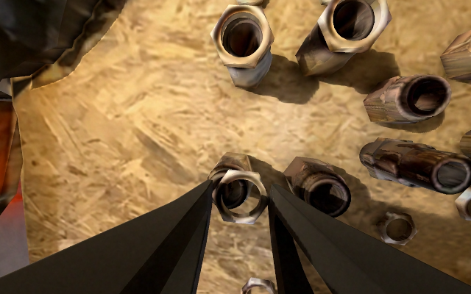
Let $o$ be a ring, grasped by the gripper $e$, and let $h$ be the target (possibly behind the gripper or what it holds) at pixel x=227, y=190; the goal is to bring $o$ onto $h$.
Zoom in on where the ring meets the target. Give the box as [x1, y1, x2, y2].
[180, 120, 300, 240]
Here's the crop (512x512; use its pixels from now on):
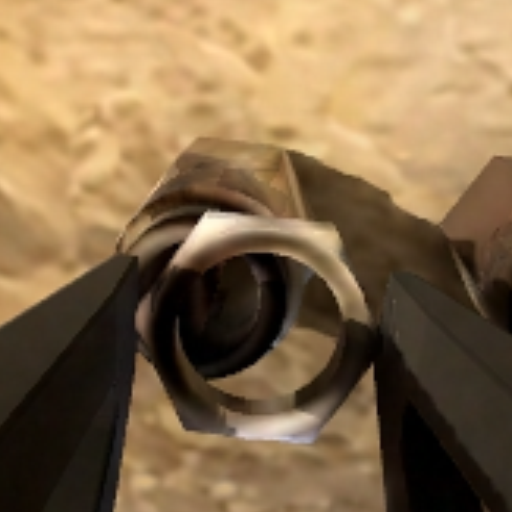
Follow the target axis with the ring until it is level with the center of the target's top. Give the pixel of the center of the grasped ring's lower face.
[260, 312]
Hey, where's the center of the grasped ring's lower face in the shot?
[258, 321]
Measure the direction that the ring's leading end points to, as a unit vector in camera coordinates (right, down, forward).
[0.00, -0.10, 0.99]
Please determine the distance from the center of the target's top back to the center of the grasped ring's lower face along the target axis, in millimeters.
2.8
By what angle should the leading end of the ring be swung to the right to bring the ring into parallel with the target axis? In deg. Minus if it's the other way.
4.7
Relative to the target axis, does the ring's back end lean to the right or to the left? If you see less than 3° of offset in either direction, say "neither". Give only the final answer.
right
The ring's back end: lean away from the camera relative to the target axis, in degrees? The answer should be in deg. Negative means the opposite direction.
-2.1
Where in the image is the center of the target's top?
[199, 298]
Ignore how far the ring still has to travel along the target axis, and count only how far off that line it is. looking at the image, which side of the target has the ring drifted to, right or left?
right
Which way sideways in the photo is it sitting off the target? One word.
right
